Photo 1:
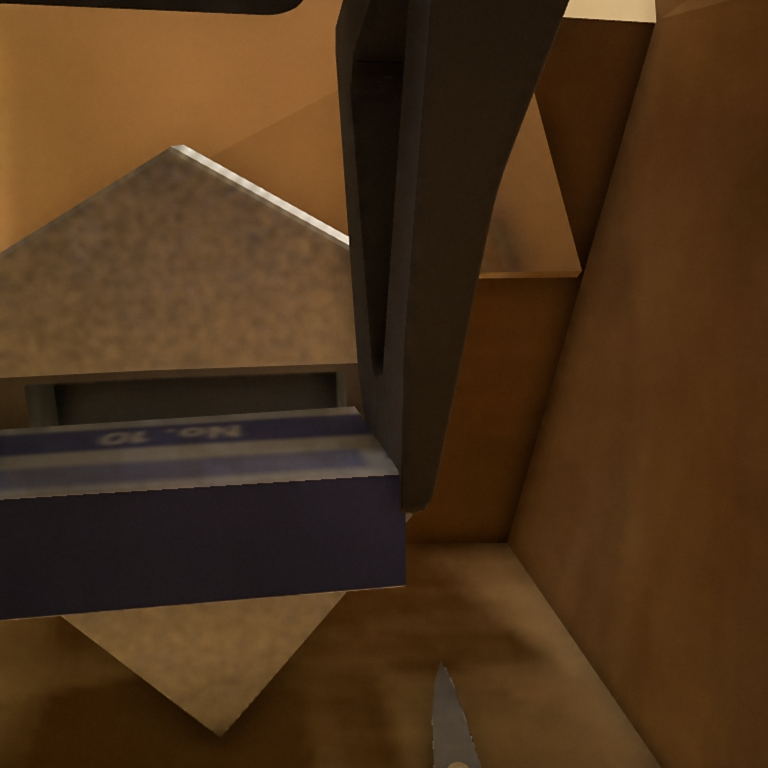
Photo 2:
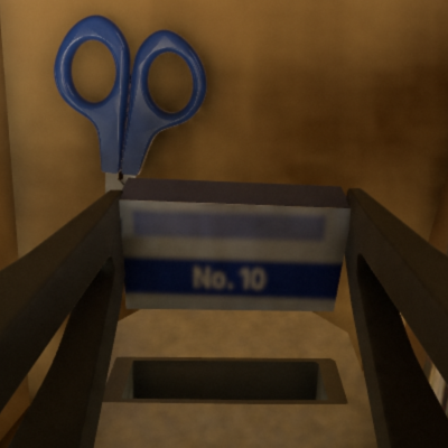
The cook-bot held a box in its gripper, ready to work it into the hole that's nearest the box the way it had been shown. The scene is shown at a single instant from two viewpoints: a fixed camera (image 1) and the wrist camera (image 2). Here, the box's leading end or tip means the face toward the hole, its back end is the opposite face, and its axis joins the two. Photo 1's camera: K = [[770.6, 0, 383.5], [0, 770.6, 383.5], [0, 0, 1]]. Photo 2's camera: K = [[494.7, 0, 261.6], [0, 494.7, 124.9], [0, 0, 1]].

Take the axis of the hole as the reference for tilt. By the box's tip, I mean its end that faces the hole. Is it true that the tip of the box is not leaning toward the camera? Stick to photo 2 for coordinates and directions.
Yes

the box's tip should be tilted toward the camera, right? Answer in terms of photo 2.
yes

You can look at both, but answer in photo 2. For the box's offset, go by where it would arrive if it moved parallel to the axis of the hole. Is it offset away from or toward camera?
Toward
